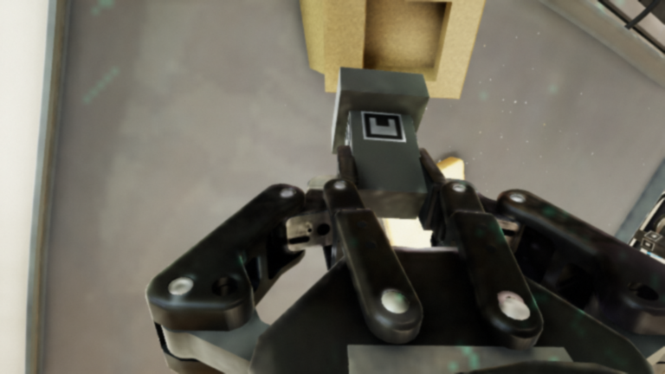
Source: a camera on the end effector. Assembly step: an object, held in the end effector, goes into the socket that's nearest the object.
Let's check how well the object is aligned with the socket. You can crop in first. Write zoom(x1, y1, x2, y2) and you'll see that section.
zoom(290, 0, 580, 290)
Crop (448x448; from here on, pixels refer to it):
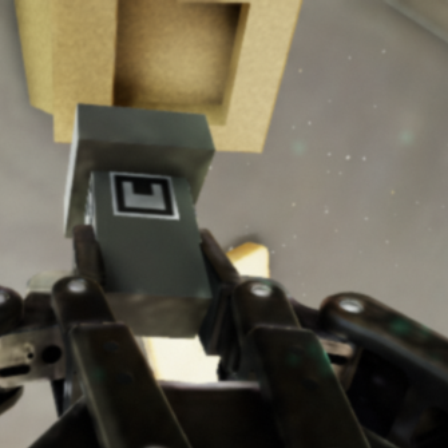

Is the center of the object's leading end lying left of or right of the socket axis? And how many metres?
left, 0.0149 m

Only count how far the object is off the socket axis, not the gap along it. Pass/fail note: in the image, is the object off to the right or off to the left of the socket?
Off to the left

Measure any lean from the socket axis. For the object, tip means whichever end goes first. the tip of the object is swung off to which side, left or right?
left

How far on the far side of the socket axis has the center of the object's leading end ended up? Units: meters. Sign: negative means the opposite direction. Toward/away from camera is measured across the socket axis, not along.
+0.0172

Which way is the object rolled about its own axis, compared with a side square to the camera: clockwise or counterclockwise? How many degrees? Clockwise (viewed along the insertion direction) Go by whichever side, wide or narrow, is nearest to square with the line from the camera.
clockwise, 17°

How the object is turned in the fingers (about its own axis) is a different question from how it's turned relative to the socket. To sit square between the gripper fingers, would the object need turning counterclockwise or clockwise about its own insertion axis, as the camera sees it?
Counterclockwise

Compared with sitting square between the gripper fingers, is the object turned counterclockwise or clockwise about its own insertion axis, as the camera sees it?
Clockwise

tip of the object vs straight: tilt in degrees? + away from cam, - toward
-6°

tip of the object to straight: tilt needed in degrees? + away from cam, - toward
+6°

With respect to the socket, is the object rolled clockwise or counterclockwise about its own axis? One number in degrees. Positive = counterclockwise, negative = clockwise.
-7

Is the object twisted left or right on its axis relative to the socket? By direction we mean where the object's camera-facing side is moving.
right

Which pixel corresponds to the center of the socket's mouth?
[174, 66]

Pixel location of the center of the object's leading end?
[129, 161]

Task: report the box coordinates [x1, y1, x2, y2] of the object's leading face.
[63, 102, 206, 210]

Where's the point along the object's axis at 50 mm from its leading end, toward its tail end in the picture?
[144, 269]

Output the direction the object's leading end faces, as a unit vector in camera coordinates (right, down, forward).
[-0.01, -0.77, 0.64]

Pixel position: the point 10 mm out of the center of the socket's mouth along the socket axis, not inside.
[174, 78]

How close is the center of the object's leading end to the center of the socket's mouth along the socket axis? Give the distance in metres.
0.0355 m

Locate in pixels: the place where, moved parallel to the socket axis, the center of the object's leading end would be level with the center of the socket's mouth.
[133, 111]
